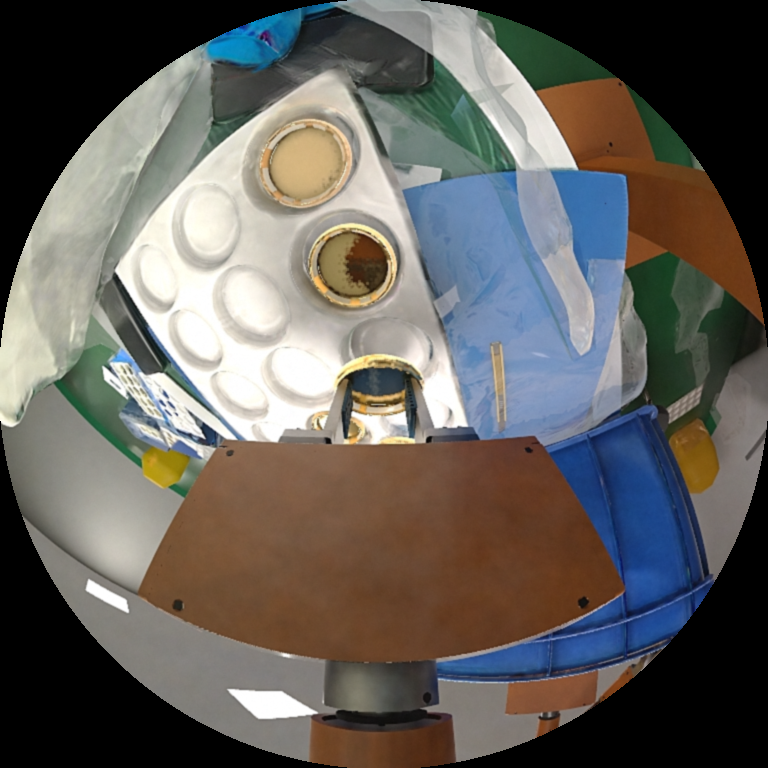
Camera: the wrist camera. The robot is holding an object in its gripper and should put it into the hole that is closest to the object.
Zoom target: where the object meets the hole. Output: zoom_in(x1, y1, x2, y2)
zoom_in(320, 240, 520, 440)
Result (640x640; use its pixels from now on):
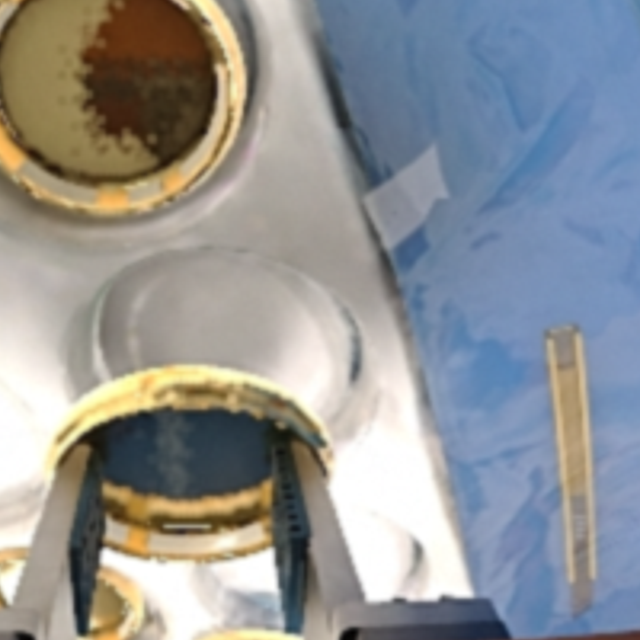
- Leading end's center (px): (189, 456)
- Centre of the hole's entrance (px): (220, 388)
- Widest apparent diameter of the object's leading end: 275 px
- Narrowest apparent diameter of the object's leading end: 169 px
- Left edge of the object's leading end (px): (51, 450)
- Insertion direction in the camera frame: [0.11, -0.69, 0.72]
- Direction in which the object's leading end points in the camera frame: [-0.02, -0.80, 0.60]
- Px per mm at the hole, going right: 3.7
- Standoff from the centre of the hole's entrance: 32.9 mm
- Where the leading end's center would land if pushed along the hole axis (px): (204, 372)
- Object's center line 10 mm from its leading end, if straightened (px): (184, 486)
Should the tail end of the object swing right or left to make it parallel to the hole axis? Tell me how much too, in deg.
Left, 8 degrees
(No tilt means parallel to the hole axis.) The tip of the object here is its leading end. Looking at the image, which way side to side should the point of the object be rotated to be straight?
Right
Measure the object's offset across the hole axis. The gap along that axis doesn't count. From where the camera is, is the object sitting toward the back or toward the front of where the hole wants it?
front
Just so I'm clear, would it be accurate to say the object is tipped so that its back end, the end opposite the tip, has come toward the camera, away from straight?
No
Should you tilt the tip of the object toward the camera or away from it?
away
